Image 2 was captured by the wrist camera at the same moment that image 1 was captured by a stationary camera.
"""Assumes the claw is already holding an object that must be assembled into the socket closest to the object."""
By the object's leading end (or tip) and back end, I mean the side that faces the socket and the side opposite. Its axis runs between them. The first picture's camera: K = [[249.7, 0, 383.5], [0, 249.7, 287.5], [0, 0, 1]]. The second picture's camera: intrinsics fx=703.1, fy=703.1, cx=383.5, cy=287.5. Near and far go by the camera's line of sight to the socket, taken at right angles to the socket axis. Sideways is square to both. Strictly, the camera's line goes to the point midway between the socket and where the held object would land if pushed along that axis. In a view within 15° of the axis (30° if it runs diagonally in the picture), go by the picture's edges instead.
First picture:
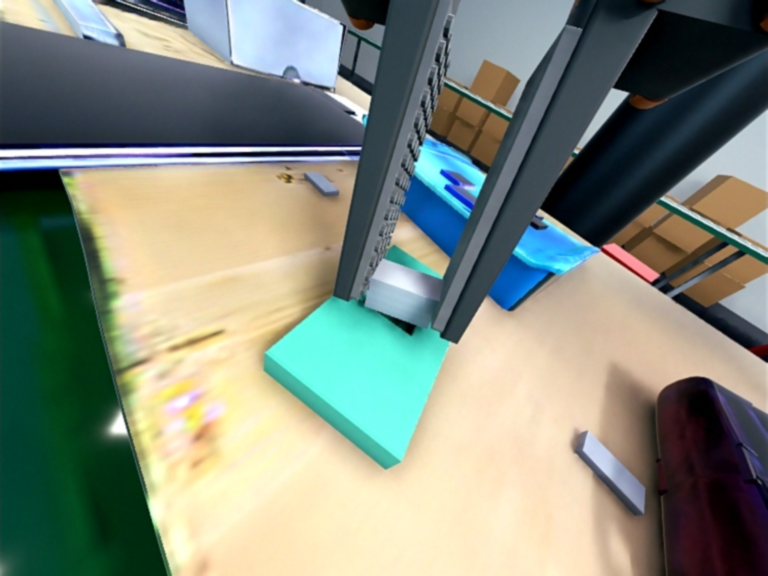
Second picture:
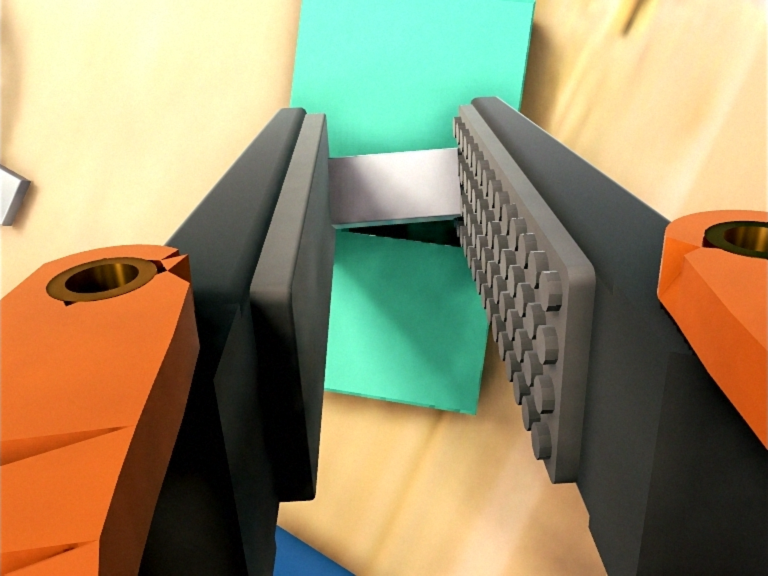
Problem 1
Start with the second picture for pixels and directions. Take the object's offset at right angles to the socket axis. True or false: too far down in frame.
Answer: False

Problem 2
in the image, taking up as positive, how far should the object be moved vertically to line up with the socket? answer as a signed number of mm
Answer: -2.2 mm

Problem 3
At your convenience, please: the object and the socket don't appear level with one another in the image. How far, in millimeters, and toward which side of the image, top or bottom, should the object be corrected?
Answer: Toward the bottom, 2.2 mm

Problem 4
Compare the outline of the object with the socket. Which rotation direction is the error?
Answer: Counterclockwise

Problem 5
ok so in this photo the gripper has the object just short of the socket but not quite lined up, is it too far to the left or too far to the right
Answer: too far to the left

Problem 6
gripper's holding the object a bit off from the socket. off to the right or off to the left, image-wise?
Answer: to the left

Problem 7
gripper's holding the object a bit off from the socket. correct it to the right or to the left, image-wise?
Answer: to the right

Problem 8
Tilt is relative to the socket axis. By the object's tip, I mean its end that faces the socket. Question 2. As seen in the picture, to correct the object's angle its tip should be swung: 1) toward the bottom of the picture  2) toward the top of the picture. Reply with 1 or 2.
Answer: 2

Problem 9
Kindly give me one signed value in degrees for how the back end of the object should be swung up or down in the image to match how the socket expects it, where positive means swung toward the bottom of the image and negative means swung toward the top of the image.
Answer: +1.9°

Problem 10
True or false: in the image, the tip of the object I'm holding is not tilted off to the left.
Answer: False

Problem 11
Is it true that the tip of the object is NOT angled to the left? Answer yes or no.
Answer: no

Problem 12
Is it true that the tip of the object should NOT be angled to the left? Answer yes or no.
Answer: yes
